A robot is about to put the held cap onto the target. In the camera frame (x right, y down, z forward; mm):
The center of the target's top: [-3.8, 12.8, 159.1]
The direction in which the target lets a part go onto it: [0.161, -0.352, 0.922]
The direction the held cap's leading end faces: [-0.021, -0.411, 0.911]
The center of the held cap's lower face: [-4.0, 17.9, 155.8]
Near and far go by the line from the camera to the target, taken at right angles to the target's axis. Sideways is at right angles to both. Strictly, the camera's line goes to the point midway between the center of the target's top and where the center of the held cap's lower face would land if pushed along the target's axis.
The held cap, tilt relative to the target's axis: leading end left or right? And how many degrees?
left, 11°

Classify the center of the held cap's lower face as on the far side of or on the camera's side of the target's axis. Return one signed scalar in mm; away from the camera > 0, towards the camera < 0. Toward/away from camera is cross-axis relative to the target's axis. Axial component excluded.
3.1

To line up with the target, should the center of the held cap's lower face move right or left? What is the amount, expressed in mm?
left, 1.8 mm
